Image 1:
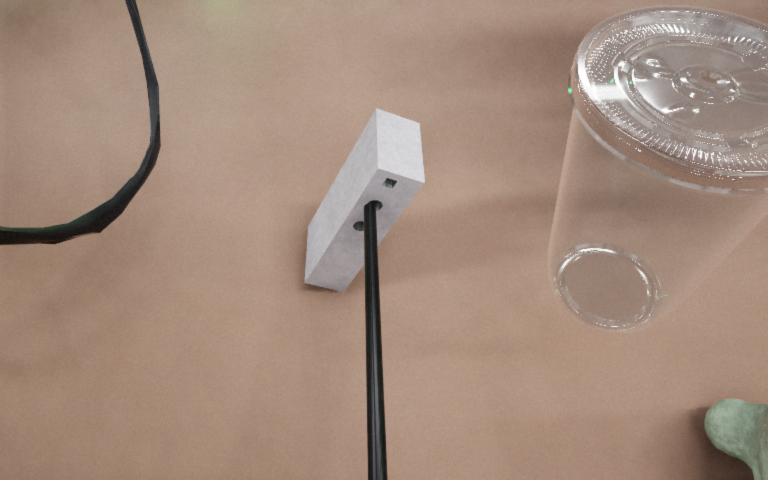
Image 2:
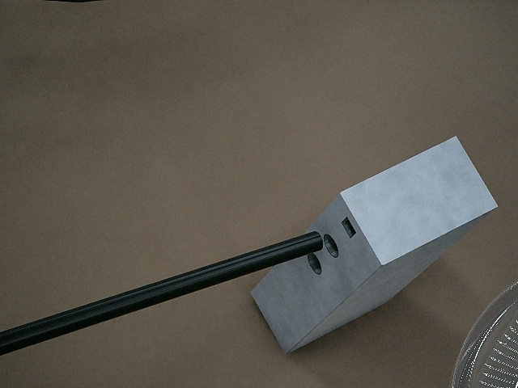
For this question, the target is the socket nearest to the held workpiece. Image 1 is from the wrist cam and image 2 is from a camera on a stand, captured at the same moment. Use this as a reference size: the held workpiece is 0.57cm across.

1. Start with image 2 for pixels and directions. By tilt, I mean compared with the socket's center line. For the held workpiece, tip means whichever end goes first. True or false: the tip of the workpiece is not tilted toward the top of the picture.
True

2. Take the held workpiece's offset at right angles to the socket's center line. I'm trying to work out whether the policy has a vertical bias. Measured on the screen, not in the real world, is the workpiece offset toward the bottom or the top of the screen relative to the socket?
Top

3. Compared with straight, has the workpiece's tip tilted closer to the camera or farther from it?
Farther from the camera.

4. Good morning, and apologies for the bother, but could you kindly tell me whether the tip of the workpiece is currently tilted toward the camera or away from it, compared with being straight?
Away
